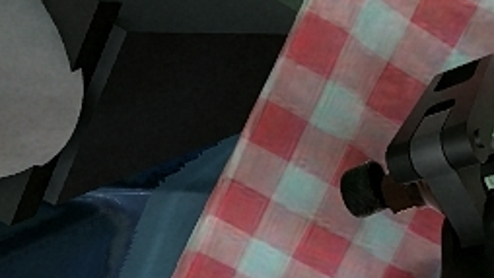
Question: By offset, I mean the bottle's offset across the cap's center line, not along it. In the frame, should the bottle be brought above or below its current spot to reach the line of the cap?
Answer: Above
